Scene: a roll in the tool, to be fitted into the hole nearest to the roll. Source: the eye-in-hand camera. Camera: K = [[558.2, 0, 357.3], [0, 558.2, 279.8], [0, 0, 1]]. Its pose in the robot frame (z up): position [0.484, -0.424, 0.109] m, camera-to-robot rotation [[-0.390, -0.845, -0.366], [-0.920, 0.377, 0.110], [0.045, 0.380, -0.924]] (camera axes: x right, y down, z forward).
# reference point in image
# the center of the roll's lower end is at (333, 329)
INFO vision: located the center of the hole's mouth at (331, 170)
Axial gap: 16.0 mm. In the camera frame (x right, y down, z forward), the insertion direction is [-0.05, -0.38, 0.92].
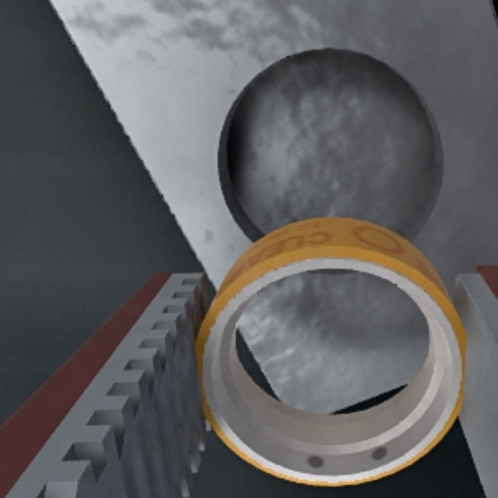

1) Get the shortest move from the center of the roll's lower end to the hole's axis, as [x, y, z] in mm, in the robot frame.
[18.4, -8.0, 0.0]

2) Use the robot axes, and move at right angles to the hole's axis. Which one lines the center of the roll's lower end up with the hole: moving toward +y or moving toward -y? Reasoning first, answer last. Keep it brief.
Move to the right ≈ 0.0 mm, along [-0.40, -0.92, 0.00]
Move away from the viewer ≈ -20.1 mm, along [-0.92, 0.40, 0.00]
y: 0.0 × -0.92 + -20.1 × 0.4 = -8.0 mm
Answer: -y

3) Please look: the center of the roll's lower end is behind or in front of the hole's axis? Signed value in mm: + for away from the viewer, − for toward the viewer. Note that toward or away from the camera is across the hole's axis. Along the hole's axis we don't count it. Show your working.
Leading end at (333, 329), hole at (331, 170)
Gap along the axis ≈ 16.0 mm
Pushed straight in, it lands at (332, 286)
Its miss has a component of 116.5 px away from the viewer
Scale that way ≈ 5.8 px/mm
Offset = 116.5 / 5.8 = 20.1 mm
Answer: 20.1

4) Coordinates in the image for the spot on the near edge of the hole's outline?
(330, 48)

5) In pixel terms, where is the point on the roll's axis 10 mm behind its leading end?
(333, 365)

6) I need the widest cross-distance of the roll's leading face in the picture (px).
236

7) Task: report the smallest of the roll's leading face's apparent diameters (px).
210

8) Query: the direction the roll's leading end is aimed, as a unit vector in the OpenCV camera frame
[-0.04, -0.38, 0.93]

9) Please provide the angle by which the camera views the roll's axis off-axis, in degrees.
27

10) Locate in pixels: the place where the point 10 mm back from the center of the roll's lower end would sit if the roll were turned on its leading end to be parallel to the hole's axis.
(333, 365)
